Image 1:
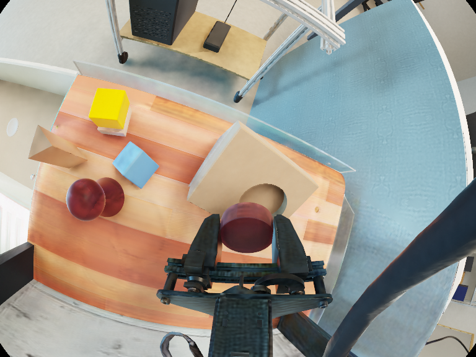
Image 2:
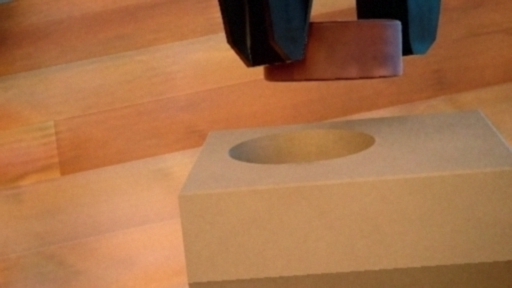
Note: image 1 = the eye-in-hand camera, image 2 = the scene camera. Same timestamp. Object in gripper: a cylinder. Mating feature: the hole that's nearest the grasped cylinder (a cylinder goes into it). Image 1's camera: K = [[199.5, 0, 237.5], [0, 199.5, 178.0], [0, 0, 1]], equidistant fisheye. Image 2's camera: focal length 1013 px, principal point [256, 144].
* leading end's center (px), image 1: [247, 221]
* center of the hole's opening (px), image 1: [263, 205]
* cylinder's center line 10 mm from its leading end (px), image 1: [247, 230]
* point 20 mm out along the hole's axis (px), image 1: [267, 220]
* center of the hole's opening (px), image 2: [301, 145]
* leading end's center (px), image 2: [332, 79]
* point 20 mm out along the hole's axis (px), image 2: [295, 77]
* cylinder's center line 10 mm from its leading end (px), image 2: [331, 45]
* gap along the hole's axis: 16.8 mm
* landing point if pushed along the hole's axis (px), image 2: [337, 134]
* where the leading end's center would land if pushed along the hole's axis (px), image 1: [245, 208]
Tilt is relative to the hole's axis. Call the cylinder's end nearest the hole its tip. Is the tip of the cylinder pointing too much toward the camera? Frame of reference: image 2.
Yes
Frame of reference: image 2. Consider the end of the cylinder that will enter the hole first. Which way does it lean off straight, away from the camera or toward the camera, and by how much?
Toward the camera, 7.7°
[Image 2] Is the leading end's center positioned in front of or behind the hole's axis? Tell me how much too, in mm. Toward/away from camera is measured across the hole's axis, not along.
11.1 mm behind
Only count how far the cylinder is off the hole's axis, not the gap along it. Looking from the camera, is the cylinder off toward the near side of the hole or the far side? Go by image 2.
Far side
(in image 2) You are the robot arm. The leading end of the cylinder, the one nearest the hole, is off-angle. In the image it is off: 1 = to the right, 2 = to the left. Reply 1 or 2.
2
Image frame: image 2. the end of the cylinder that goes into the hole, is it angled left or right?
left
